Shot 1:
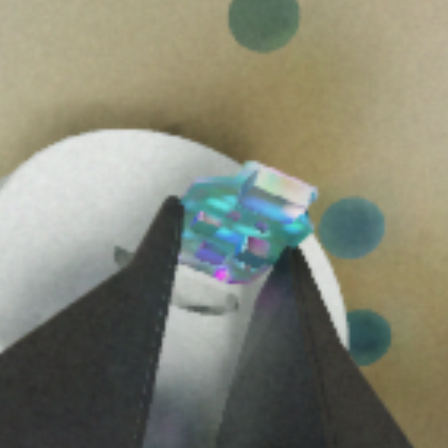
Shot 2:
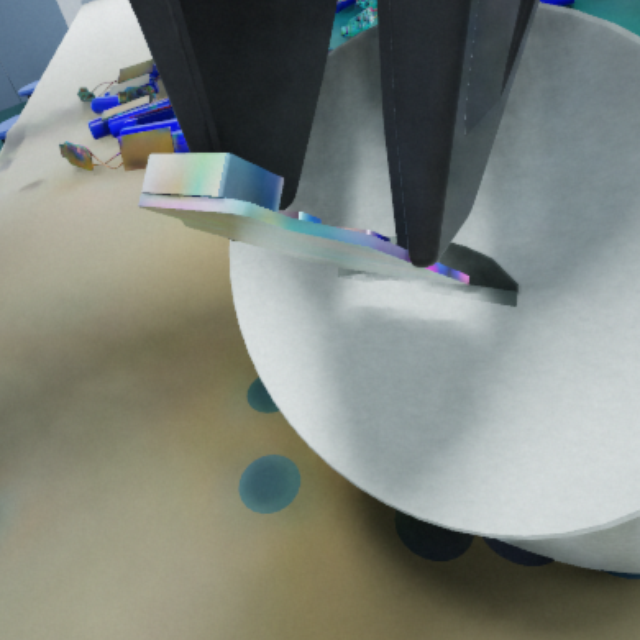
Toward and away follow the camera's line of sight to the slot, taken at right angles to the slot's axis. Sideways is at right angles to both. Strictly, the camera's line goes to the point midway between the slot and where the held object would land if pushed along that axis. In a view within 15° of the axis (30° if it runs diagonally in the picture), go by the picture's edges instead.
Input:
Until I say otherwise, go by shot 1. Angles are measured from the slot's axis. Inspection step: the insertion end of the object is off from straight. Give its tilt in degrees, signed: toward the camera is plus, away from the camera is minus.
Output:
-11°
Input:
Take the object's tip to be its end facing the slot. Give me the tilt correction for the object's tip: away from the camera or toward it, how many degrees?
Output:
Toward the camera, 11°
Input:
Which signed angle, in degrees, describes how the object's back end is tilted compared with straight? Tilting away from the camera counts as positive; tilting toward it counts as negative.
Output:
-11°
